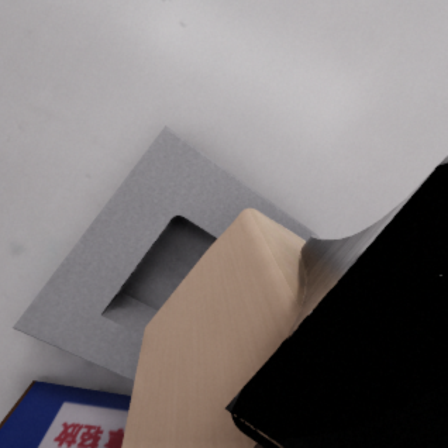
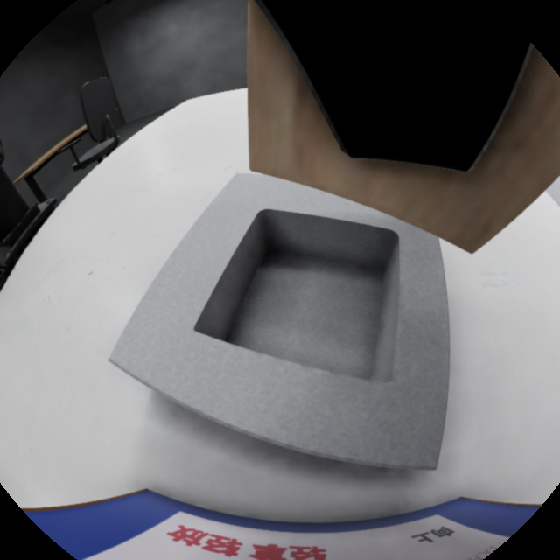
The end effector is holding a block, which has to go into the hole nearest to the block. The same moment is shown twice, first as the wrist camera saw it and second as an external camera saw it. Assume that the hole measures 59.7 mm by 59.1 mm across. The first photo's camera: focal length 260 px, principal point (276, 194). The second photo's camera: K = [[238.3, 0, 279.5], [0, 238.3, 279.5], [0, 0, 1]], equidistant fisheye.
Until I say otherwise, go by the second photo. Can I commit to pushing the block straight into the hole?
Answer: Not yet. Tilt the block's tail end 12° left and 10° to the far side, pivoting on its leading end. Shift the block 16.0 mm left and 25.8 mm to the near side. Then slide it straight in.
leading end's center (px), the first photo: (256, 296)
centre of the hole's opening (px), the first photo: (191, 292)
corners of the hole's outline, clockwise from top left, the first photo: (176, 212), (271, 273), (206, 367), (100, 315)
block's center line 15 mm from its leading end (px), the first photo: (266, 326)
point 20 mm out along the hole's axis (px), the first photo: (187, 313)
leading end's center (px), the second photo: (378, 145)
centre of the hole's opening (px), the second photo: (311, 273)
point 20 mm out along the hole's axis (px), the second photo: (312, 227)
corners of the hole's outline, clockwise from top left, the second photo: (260, 208), (398, 231), (390, 384), (192, 330)
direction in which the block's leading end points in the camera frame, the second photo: [-0.07, 0.40, 0.91]
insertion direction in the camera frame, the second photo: [0.09, 0.59, 0.81]
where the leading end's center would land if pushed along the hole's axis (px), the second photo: (363, 229)
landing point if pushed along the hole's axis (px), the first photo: (246, 264)
